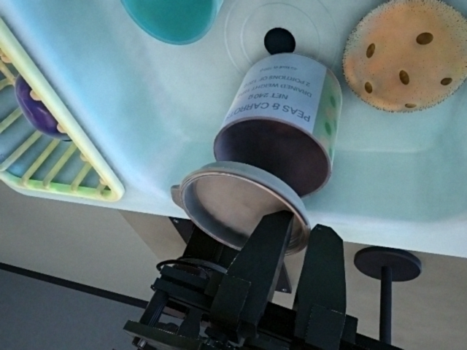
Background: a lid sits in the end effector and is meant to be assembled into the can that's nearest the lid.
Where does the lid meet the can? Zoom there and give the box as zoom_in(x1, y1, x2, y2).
zoom_in(160, 90, 400, 330)
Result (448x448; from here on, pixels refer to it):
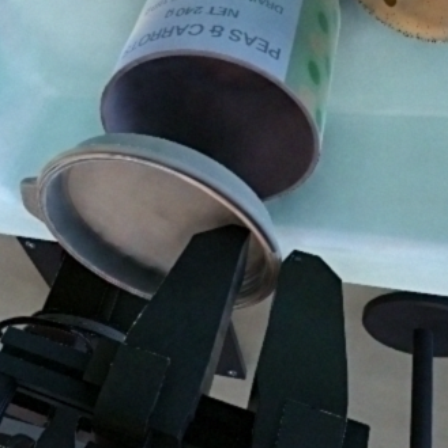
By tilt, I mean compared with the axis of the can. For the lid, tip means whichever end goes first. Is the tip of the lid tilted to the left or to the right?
The tip is tilted to the right.
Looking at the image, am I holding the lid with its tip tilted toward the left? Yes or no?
No
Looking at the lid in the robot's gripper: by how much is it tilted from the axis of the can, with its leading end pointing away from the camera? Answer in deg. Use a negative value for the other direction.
+1
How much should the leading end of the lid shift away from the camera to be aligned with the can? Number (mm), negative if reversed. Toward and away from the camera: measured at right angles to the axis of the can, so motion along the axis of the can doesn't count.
-2.4
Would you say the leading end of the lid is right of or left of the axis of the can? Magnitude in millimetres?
Left, 4.4 mm
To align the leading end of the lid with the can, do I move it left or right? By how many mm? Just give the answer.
Right, 4.4 mm
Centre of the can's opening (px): (205, 137)
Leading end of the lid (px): (163, 213)
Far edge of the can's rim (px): (185, 193)
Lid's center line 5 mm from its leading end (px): (156, 228)
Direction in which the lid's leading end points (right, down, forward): [0.36, -0.72, 0.59]
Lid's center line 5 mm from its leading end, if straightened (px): (157, 228)
